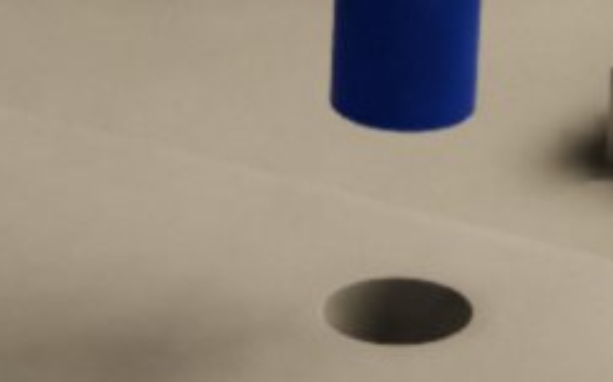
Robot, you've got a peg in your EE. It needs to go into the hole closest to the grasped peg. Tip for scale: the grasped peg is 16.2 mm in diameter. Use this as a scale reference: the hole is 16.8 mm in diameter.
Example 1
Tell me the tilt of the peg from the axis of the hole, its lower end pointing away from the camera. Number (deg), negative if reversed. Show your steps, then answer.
If it were straight, the peg would be seen about 65° from end-on
It's seen about 69° from end-on
Its top leans 69 - 65 = 4° away from the camera, so its lower end points toward the camera
Final answer: -4
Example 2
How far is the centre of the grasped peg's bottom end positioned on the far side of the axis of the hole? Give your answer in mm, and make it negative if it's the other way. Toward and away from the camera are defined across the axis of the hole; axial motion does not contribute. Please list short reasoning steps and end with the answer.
Lower end at [402, 107], hole at [396, 310]
Gap along the axis ≈ 23.8 mm
Pushed straight in, it lands at [398, 299]
Its miss has a component of 10.5 px away from the camera
Scale that way ≈ 3.97 px/mm
Offset = 10.5 / 3.97 = 2.6 mm
Final answer: 2.6
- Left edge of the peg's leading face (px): [329, 104]
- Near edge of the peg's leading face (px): [402, 134]
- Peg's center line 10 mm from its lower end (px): [406, 22]
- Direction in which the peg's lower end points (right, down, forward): [-0.04, 0.91, 0.42]
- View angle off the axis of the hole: 63 deg
